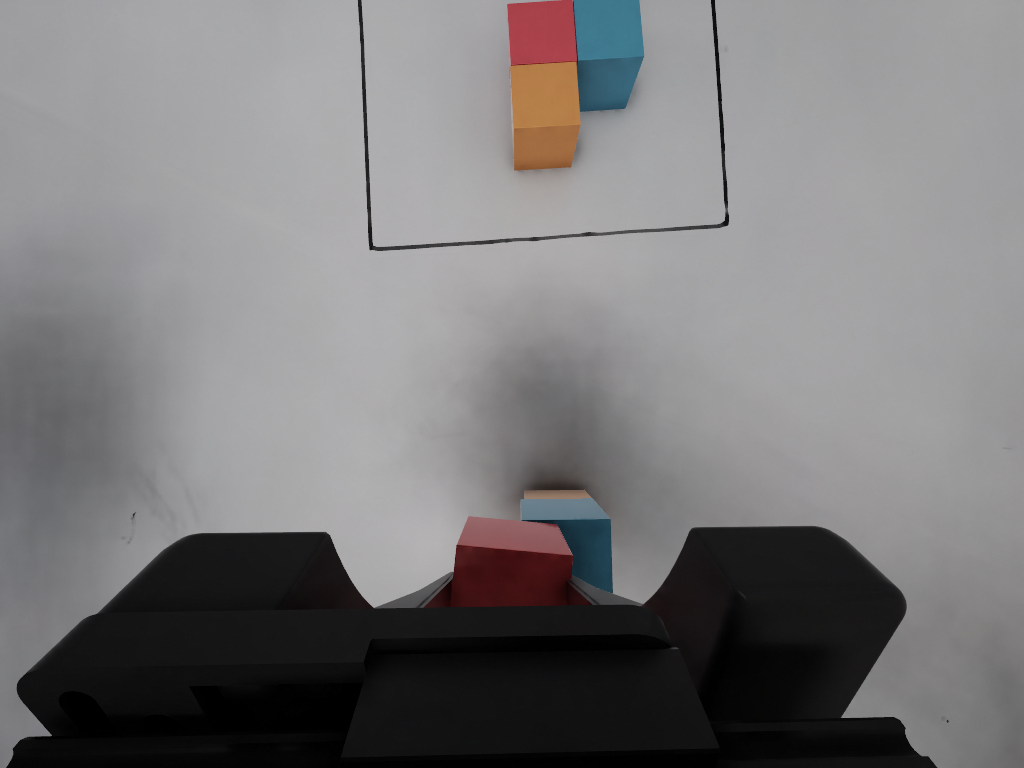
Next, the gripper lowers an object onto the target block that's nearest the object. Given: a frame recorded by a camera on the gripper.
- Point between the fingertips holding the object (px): [504, 580]
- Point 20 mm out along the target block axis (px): [573, 586]
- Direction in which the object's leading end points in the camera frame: [-0.02, 0.10, 0.99]
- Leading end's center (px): [508, 566]
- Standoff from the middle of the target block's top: 2 mm
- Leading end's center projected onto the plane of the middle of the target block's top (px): [508, 565]
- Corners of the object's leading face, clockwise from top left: [468, 515], [557, 524], [549, 618], [458, 610]
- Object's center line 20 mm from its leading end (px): [508, 586]

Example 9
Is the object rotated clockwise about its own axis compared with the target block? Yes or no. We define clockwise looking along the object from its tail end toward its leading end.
Yes

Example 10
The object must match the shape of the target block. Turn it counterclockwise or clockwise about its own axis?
Counterclockwise

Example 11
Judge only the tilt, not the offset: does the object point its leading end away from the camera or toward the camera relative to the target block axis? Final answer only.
Away

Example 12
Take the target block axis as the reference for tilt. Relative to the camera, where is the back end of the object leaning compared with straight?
Toward the camera
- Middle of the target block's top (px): [567, 565]

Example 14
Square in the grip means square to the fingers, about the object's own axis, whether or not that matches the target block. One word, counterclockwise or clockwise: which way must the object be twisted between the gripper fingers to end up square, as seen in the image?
counterclockwise

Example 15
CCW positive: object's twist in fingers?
-6°
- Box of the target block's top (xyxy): [520, 518, 614, 613]

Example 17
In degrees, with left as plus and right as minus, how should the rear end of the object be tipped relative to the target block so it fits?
+2°

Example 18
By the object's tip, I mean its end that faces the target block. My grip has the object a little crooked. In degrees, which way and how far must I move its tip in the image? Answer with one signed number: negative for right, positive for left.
-2°

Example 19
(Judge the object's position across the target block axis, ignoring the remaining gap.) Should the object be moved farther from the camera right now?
Yes
